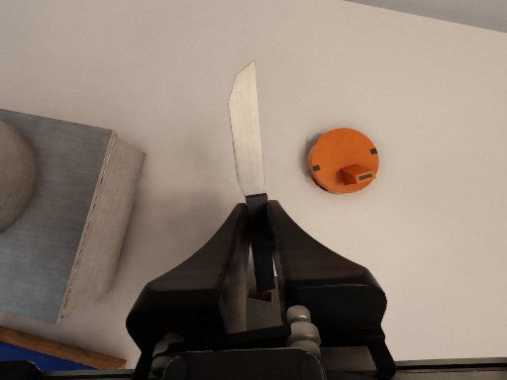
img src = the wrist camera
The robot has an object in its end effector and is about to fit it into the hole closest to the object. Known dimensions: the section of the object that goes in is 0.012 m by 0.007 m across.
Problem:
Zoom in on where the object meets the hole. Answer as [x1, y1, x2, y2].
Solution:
[220, 230, 320, 330]
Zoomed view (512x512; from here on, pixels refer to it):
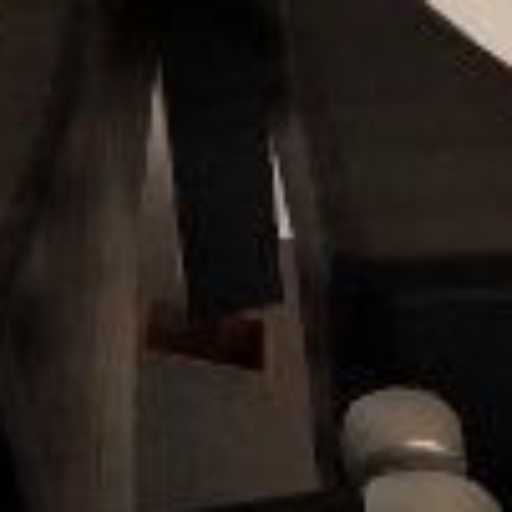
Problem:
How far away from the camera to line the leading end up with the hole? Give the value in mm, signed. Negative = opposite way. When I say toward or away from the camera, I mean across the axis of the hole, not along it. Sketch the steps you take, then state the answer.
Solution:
Leading end at (231, 294), hole at (205, 333)
Gap along the axis ≈ 6.2 mm
Pushed straight in, it lands at (222, 339)
Its miss has a component of 0.7 px toward the camera
Scale that way ≈ 5.06 px/mm
Offset = 0.7 / 5.06 = 0.1 mm
Answer: 0.1
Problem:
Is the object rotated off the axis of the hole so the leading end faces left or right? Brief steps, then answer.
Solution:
Leading end at (231, 294)
30 mm back along its center line: (210, 81)
If it were straight, that would be at (275, 67)
The difference has a component of 60.4 px left
At about 8.5 px/mm, that's 60.4 / 8.5 = 7.1 mm
Its back end leans asin(7.1 / 30) = 14° that way, so its leading end points right
Answer: right
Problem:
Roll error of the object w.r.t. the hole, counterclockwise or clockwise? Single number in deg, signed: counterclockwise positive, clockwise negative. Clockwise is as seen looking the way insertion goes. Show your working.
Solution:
Across its leading end, its midline runs from (184, 303) to (278, 284)
Matched to the hole, that would run from (183, 295) to (279, 292)
So it's rolled about 13° counterclockwise
Answer: 13
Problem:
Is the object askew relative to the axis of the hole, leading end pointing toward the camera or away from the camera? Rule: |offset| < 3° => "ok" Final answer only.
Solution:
away
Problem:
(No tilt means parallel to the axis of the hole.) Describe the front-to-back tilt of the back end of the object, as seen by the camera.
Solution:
Leaning toward the camera
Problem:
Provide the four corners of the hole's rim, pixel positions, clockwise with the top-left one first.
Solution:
(149, 297), (264, 320), (266, 373), (142, 348)
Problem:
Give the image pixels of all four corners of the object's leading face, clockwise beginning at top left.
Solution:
(179, 283), (271, 265), (285, 304), (189, 324)
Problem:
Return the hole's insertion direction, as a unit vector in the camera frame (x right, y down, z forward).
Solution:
[-0.17, 0.98, 0.14]
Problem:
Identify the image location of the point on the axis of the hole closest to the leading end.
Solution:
(214, 289)
